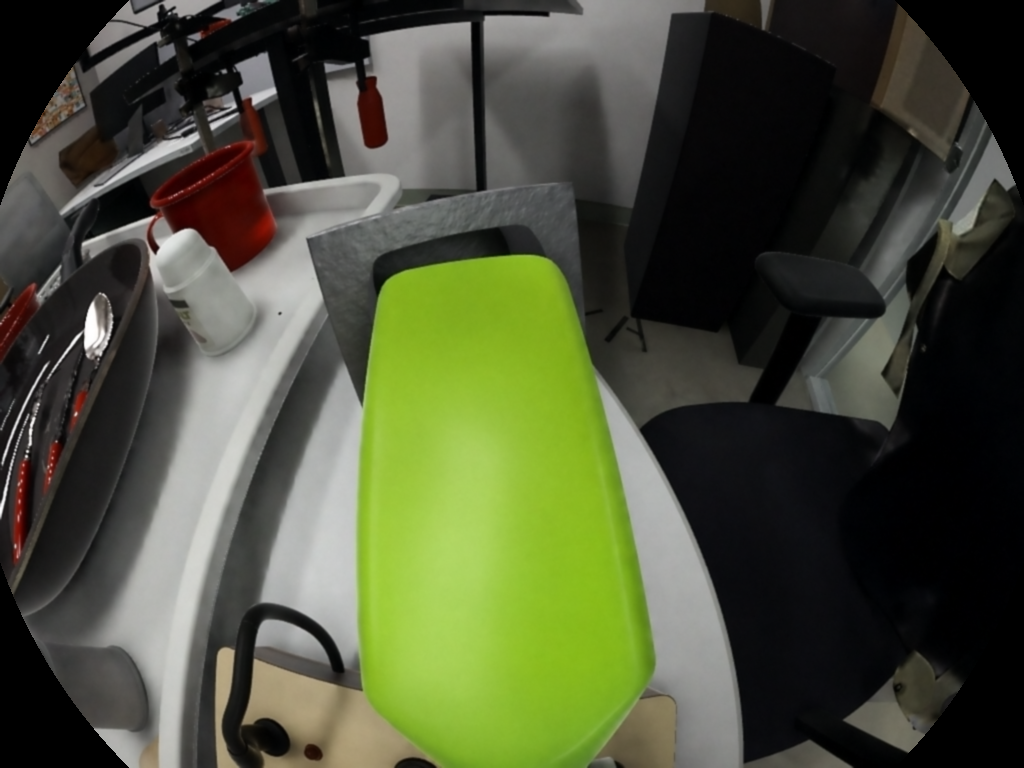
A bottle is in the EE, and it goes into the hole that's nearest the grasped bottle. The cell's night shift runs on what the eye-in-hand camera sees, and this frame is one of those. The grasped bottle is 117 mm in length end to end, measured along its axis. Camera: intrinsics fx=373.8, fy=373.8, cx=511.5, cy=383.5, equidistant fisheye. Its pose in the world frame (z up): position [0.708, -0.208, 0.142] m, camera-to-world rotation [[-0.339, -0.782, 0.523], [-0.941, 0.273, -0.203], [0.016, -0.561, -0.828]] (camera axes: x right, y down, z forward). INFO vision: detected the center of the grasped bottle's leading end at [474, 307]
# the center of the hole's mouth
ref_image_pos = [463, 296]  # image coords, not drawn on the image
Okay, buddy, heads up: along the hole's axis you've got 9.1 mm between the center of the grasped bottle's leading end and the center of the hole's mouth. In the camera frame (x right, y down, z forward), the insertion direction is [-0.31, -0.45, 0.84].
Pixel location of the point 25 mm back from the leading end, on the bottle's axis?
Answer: [480, 397]

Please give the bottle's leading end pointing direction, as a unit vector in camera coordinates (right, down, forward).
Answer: [-0.11, -0.83, 0.55]

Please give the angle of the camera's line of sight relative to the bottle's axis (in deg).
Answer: 44

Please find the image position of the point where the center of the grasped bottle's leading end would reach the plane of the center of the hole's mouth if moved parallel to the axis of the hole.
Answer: [466, 298]

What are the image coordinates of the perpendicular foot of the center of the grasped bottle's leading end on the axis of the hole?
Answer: [471, 306]

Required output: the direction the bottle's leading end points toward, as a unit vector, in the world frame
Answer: [0.97, -0.23, 0.00]

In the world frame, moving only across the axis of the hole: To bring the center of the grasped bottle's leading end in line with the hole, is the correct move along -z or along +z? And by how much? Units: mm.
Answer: 0.4 mm +z

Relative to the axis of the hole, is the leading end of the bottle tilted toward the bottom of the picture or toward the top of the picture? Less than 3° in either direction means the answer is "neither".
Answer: up

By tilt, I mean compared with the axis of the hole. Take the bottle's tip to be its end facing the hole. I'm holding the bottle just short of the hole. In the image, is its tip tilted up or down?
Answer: Up

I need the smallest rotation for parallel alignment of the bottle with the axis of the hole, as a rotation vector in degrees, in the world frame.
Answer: [6, 26, 12]

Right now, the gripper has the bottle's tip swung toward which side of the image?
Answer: Right

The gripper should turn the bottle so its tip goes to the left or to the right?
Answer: So the tip goes to the left.
